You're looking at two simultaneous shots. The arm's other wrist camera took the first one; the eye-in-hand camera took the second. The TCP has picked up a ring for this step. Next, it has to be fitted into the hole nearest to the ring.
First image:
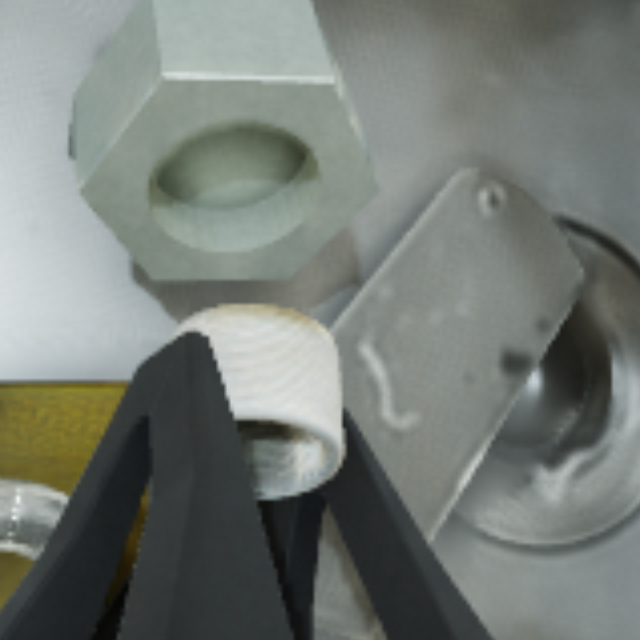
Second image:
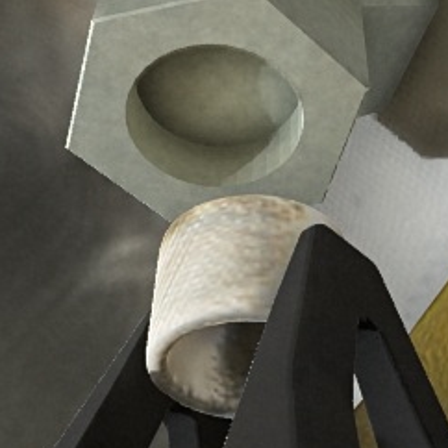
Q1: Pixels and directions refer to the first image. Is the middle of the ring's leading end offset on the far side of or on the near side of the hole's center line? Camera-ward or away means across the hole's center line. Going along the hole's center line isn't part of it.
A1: far side
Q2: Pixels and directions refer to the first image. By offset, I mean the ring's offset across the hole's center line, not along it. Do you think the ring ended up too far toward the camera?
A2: No
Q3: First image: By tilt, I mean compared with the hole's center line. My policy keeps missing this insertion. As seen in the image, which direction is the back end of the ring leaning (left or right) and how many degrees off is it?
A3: Left, 8.9 degrees
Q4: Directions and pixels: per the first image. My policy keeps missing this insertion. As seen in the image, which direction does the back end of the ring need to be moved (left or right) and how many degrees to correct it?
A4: Right, 8.9 degrees
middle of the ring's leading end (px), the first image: (251, 355)
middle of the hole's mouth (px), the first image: (235, 191)
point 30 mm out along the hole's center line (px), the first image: (258, 315)
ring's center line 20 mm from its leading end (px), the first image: (249, 459)
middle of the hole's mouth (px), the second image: (214, 119)
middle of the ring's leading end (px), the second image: (255, 253)
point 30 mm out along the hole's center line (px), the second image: (201, 234)
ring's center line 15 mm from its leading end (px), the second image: (251, 338)
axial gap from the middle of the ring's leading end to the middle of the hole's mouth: 31.5 mm
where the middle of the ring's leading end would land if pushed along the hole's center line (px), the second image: (261, 130)
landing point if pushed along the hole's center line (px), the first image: (228, 225)
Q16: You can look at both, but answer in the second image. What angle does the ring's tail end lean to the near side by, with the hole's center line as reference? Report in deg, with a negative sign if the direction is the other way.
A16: -8.8
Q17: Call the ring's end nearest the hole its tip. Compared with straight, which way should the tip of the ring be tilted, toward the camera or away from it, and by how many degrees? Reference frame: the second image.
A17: Away from the camera, 8.8°
